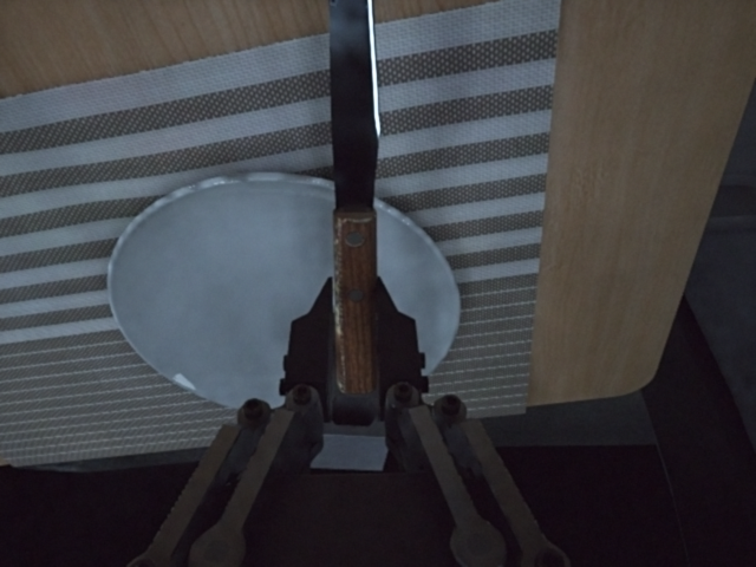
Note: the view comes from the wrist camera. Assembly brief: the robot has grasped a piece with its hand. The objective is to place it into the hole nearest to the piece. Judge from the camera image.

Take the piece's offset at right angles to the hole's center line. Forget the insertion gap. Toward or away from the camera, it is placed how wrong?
Too much toward the camera

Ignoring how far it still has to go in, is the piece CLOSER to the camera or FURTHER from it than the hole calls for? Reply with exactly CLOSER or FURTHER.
CLOSER

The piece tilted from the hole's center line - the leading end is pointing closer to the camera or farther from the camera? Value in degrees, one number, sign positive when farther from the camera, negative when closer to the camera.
-1

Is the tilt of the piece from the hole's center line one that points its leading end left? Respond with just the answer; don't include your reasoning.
No

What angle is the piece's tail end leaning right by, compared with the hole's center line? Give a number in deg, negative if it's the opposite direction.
-7

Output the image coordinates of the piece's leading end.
[357, 385]

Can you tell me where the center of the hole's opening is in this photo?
[352, 410]

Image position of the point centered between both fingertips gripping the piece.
[356, 279]

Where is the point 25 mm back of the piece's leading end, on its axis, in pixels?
[357, 350]

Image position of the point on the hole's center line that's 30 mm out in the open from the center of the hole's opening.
[358, 376]

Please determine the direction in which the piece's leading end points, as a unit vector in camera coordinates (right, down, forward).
[-0.02, 0.75, 0.66]

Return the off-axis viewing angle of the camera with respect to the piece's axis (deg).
37

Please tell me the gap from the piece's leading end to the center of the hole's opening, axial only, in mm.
27

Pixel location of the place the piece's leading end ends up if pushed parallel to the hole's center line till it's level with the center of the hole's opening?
[351, 416]

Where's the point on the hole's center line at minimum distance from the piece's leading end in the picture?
[358, 379]
